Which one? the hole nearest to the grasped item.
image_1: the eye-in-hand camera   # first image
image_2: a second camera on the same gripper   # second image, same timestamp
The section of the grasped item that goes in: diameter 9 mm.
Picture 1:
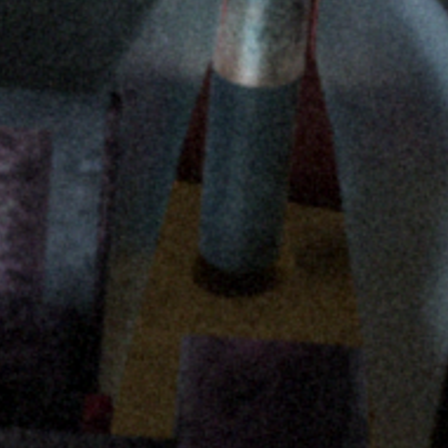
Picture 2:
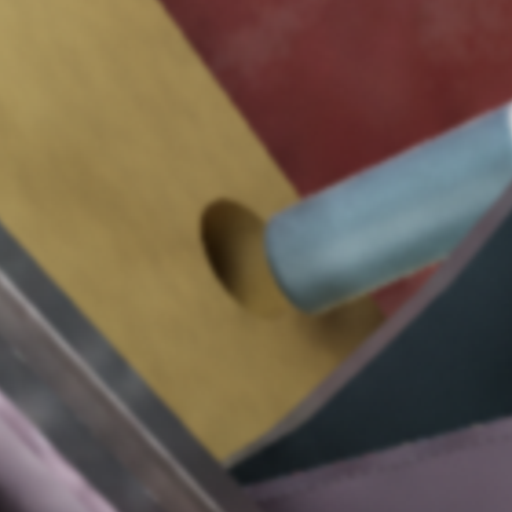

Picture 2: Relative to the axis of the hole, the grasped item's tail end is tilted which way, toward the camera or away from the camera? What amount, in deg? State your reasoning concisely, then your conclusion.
If it were straight, the grasped item would be seen about 60° from end-on
It's seen about 67° from end-on
Its tail end leans 67 - 60 = 7° away from the camera, so its leading end points toward the camera
Answer: 7° away

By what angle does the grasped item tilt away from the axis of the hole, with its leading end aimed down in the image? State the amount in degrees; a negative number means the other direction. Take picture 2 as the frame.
-8

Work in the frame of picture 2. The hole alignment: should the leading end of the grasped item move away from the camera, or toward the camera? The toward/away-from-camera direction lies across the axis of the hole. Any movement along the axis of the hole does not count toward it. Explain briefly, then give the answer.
Picture 2: leading end at [288, 267], hole at [248, 258]
Picture 1: leading end at [239, 253], hole at [242, 266]
Let g be the gap along the axis, d the offset away from picture 2's camera, and s the offset downward in picture 2
s ≈ 2.3 mm
In picture 2 it looks 2.2 mm out along the axis: 0.86 g + 0.51 d = 2.2
In picture 1 it looks -0.2 mm across the axis (right is positive): 0.61 d + 0.79 s = -0.2
Solving: g = 4.5 mm, d = -3.3 mm
Answer: away

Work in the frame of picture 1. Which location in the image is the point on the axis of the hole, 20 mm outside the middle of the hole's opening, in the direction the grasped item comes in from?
[222, 105]

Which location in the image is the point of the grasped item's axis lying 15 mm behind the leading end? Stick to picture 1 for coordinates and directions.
[251, 128]

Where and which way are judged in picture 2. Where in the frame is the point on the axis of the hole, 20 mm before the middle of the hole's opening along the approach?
[438, 135]

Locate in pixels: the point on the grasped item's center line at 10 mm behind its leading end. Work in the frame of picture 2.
[398, 217]

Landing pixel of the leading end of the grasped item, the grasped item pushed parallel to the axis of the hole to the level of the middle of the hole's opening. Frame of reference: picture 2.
[245, 294]

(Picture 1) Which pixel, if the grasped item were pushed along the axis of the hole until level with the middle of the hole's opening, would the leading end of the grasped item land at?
[243, 288]
